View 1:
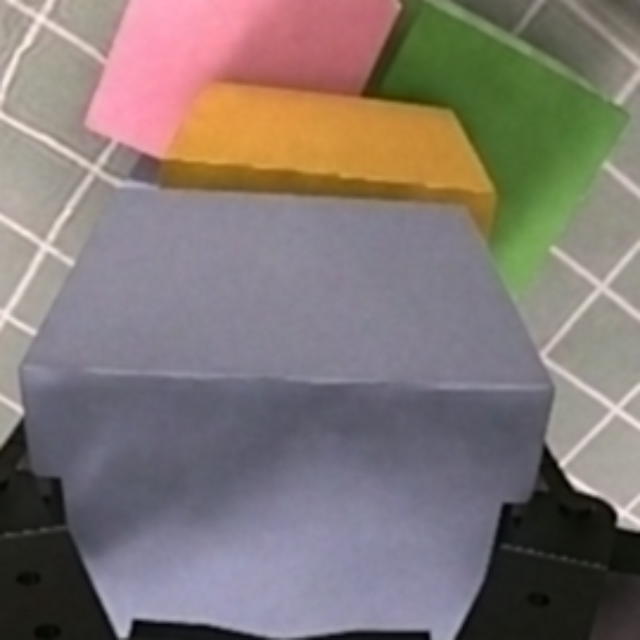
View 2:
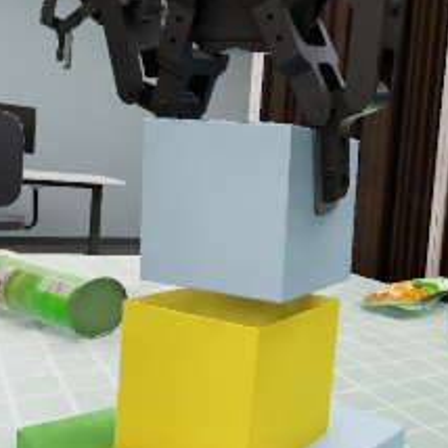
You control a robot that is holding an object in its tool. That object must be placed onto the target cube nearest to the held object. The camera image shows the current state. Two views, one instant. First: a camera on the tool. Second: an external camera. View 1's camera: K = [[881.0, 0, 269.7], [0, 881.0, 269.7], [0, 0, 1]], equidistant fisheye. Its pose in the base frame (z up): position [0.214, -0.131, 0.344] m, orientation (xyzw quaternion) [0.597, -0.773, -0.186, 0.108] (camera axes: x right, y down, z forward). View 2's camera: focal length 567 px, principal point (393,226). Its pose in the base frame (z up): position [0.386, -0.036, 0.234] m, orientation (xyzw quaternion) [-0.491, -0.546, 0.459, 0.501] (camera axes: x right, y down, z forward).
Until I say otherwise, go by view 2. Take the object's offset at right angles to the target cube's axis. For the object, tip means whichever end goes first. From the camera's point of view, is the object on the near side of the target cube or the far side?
The near side.
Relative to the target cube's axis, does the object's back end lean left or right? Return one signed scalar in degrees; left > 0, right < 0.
1
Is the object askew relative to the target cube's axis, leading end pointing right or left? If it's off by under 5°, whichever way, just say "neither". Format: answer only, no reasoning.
neither
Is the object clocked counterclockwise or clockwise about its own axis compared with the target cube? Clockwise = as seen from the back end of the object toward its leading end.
counterclockwise
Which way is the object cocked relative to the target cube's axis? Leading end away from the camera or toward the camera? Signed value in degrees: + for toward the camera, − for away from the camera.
0
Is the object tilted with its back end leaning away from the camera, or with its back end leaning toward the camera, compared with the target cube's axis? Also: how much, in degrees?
0°
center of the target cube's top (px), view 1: (311,326)
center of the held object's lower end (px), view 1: (284,348)
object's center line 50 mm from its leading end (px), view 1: (280,499)
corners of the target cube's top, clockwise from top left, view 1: (157,156), (498,192), (439,468), (149,439)
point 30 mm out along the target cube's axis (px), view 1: (309,401)
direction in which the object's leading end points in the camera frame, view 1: [0.03, -0.41, 0.91]
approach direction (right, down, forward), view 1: [0.05, -0.42, 0.91]
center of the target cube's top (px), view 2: (240,298)
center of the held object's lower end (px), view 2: (253,280)
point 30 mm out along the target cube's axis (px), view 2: (245,234)
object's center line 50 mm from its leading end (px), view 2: (258,173)
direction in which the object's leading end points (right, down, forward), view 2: [-0.07, 0.99, 0.08]
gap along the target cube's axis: 9.0 mm
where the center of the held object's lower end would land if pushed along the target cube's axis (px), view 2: (251,299)
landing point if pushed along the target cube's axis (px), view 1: (286,328)
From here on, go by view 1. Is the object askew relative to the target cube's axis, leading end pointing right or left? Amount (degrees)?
left, 1°
